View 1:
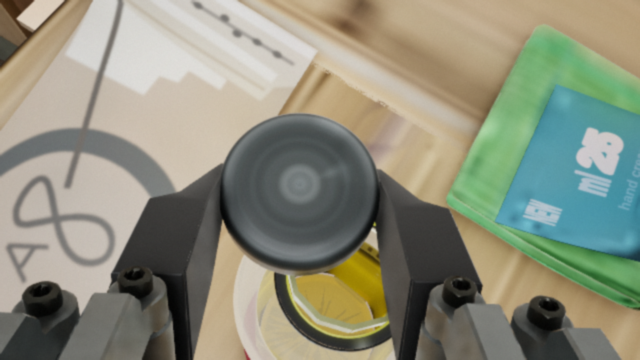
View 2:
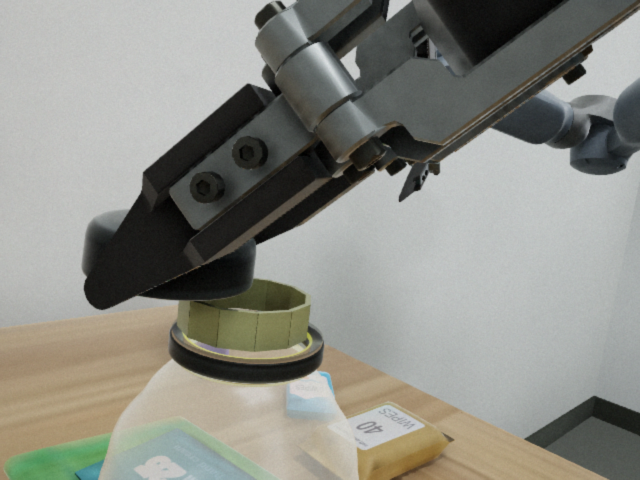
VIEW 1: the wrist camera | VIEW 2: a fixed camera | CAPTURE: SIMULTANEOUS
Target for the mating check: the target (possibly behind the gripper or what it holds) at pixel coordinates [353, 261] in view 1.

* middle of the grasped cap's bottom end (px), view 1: (299, 198)
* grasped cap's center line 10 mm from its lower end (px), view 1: (299, 187)
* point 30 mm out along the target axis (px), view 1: (368, 232)
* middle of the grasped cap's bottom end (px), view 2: (170, 274)
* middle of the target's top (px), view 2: (247, 292)
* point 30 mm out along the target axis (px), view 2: (258, 181)
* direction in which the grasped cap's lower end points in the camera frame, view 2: [-0.16, 0.97, 0.18]
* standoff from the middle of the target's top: 5.3 mm
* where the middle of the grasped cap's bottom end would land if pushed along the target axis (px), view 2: (168, 295)
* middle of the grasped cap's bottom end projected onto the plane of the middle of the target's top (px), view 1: (299, 204)

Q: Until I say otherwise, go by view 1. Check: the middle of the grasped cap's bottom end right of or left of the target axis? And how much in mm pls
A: 14.5 mm left

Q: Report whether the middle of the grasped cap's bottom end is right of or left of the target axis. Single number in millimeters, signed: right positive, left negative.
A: -14.5

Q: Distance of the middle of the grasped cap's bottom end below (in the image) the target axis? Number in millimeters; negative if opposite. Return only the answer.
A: -15.5

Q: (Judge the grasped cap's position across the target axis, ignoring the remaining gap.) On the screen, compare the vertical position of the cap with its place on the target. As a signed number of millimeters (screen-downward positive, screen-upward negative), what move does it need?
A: +15.5 mm

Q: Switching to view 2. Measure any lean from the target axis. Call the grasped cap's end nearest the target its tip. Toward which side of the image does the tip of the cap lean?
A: Left

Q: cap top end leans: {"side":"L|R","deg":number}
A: {"side":"R","deg":2}
